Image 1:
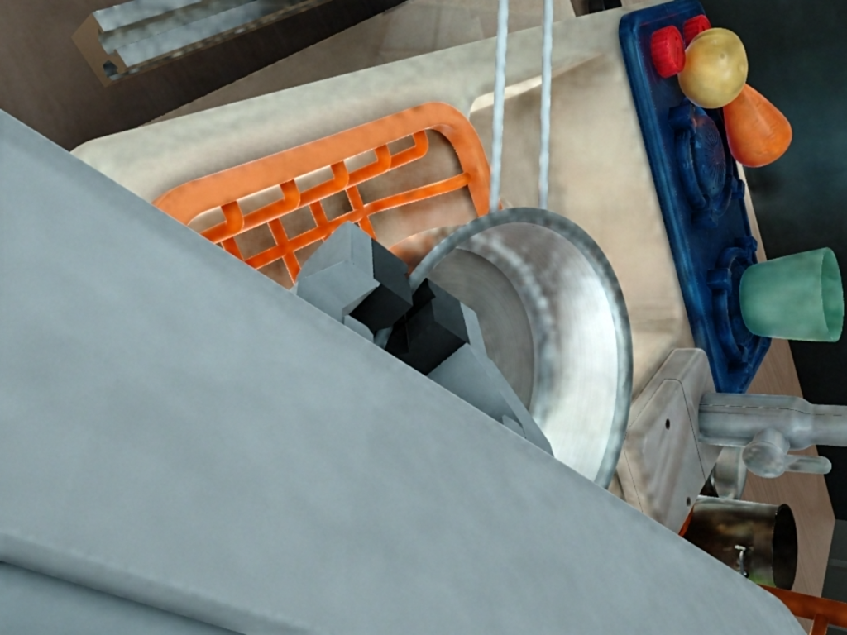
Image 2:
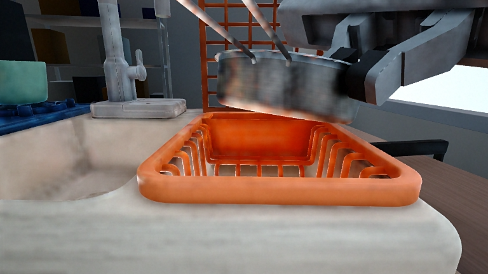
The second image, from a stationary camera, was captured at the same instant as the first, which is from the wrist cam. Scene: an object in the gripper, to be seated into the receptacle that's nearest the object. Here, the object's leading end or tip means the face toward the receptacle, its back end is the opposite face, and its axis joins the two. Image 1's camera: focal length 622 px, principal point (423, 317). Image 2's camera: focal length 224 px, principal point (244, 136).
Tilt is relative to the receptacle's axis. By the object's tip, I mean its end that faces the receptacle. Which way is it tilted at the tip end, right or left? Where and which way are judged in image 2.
left

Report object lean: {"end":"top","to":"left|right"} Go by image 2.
{"end":"top","to":"right"}

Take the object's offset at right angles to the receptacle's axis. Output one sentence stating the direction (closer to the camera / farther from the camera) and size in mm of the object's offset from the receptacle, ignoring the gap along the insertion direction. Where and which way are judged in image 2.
The object is 6.2 mm closer to the camera.

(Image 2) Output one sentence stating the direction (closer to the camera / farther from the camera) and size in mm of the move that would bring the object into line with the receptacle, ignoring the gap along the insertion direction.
Move it 6.2 mm farther from the camera.

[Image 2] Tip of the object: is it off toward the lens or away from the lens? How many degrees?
Toward the lens, 8°

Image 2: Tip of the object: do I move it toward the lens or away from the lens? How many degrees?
Away from the lens, 8°

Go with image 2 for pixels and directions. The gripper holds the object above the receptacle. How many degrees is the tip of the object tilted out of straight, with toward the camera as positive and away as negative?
+8°

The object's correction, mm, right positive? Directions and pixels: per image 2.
-11.1 mm

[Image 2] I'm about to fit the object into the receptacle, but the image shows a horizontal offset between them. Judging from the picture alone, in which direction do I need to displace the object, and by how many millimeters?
Left, 11.1 mm.
